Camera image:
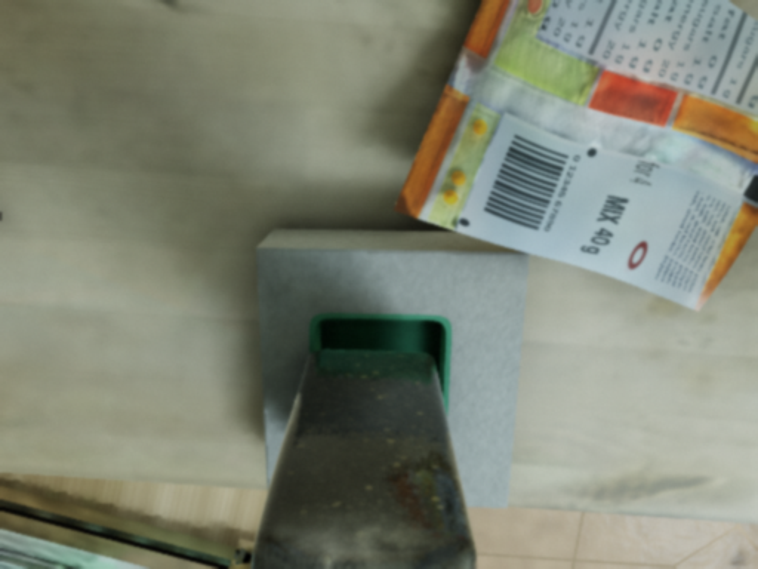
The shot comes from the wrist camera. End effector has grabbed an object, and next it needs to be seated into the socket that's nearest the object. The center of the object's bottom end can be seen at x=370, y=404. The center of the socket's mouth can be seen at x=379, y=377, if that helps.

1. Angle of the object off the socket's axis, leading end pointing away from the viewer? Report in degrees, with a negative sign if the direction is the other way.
0
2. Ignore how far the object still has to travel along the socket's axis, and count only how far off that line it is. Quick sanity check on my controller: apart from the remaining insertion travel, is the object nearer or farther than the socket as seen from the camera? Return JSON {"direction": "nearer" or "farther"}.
{"direction": "farther"}
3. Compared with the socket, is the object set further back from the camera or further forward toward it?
Further back
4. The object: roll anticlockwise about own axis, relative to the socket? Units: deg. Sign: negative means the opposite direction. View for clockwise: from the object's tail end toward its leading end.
-1
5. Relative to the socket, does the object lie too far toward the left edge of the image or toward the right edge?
It lies too far toward the left edge.
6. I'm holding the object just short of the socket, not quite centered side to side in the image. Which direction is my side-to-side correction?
Rightward.
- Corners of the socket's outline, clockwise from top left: x=314, y=317, x=447, y=320, x=441, y=434, x=316, y=431
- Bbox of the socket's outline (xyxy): [314, 317, 447, 434]
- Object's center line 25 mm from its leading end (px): x=369, y=435
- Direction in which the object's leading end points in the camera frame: [0.00, -0.28, 0.96]
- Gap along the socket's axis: 0.8 mm
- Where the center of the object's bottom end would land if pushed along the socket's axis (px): x=370, y=403
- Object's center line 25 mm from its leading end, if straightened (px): x=368, y=435
